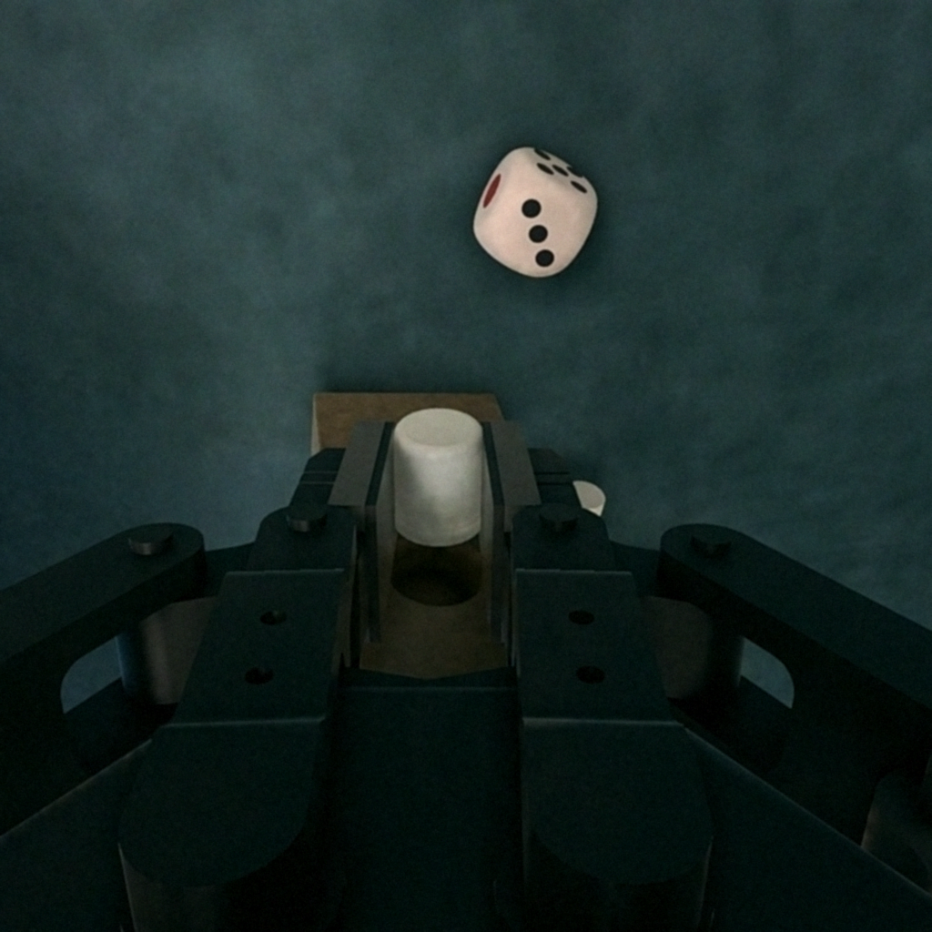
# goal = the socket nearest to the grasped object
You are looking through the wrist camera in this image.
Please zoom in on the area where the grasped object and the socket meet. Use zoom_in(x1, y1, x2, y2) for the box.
zoom_in(290, 400, 550, 660)
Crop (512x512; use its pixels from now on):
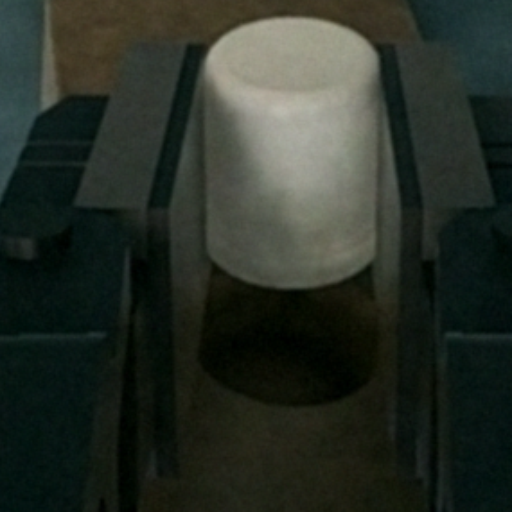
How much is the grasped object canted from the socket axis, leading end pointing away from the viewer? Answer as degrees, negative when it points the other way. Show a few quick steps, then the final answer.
Leading end at (292, 233)
10 mm back along its center line: (292, 141)
If it were straight, that would be at (306, 148)
The difference has a component of 6.1 px away from the viewer
At about 7.29 px/mm, that's 6.1 / 7.29 = 0.8 mm
Its rear end leans asin(0.8 / 10) = 5° that way, so its leading end points toward the viewer
So: -5
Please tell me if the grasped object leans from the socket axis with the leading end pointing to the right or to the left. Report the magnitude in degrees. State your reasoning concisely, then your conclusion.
Leading end at (292, 233)
10 mm back along its center line: (292, 141)
If it were straight, that would be at (306, 148)
The difference has a component of 15.1 px to the left
At about 11.57 px/mm, that's 15.1 / 11.57 = 1.3 mm
Its rear end leans asin(1.3 / 10) = 7° that way, so its leading end points to the right
So: Right, 7°
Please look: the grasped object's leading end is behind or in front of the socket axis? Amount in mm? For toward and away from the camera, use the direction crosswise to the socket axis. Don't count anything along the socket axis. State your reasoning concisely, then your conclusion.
Leading end at (292, 233), socket at (286, 330)
Gap along the axis ≈ 5.8 mm
Pushed straight in, it lands at (285, 279)
Its miss has a component of 50.4 px away from the viewer
Scale that way ≈ 7.75 px/mm
Offset = 50.4 / 7.75 = 6.5 mm
So: Behind, 6.5 mm
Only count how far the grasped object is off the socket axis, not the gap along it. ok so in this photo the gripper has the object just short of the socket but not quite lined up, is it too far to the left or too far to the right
too far to the left
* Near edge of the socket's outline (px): (274, 405)
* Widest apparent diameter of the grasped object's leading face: 181 px
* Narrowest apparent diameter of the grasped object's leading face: 108 px
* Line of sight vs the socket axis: 45°
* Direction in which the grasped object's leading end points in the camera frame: [-0.02, 0.83, 0.55]
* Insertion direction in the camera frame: [-0.14, 0.77, 0.62]
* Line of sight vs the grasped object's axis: 53°
